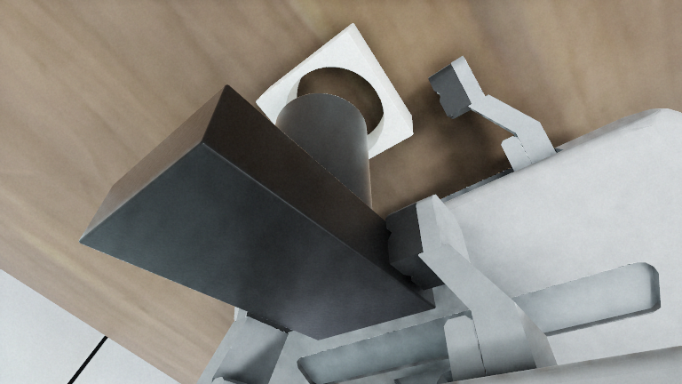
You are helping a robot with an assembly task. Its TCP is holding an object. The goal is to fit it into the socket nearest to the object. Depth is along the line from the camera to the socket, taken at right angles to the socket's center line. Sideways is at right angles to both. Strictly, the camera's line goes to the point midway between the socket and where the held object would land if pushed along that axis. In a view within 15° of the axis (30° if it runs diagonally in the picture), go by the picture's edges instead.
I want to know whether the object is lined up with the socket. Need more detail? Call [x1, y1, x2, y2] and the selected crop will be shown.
[160, 0, 530, 370]
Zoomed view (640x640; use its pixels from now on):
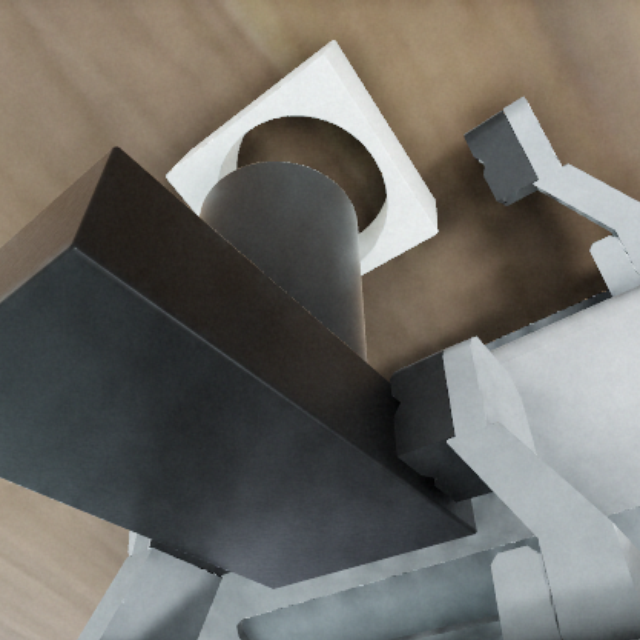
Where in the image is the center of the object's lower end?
(279,229)
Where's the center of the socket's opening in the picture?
(300,204)
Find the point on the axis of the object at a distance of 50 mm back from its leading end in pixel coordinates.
(265,413)
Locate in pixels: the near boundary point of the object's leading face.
(309,165)
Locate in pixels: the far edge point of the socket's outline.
(271,272)
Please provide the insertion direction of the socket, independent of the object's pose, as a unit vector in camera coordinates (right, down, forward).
[0.14, -0.56, 0.81]
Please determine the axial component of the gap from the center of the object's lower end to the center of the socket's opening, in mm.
9.3 mm
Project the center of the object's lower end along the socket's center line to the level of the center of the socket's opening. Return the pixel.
(286,213)
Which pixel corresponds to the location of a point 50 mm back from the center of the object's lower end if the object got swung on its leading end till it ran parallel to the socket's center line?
(219,361)
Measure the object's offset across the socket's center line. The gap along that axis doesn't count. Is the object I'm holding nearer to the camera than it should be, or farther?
It's farther than it should be.
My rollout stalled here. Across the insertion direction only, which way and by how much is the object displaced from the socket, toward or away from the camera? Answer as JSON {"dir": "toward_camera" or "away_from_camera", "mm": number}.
{"dir": "away_from_camera", "mm": 3.6}
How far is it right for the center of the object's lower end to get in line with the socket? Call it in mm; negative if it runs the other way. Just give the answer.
2.4
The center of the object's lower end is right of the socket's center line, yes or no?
No
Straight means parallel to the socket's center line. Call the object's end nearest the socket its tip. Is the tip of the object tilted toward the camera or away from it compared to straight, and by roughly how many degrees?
Toward the camera, 10°
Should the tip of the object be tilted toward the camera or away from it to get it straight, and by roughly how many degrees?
Away from the camera, 10°
